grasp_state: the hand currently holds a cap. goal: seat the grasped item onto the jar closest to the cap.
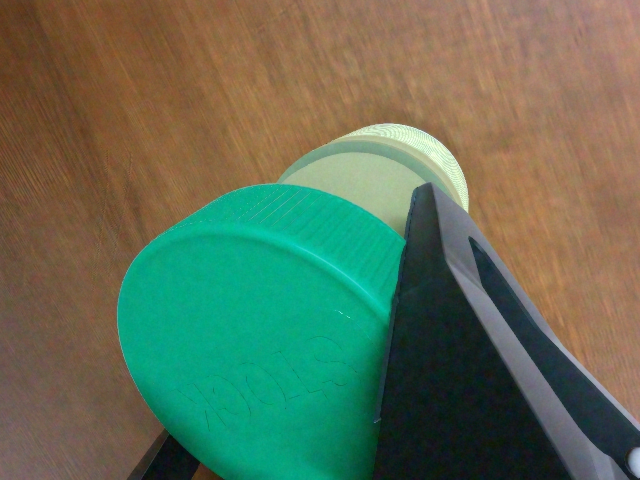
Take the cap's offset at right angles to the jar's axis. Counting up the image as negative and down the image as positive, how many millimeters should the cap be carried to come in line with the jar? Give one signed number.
-2.4 mm
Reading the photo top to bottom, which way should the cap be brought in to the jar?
Toward the top
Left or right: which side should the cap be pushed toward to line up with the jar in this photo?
right
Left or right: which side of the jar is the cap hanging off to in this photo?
left
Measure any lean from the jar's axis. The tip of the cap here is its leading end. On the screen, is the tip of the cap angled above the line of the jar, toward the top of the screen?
Yes
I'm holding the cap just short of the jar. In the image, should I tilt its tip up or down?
Down
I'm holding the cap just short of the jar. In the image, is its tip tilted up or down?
Up
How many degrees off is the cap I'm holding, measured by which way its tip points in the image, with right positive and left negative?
4°
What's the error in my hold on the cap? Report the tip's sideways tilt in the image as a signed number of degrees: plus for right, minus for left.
4°
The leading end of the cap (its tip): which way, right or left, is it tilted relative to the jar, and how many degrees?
Right, 4°
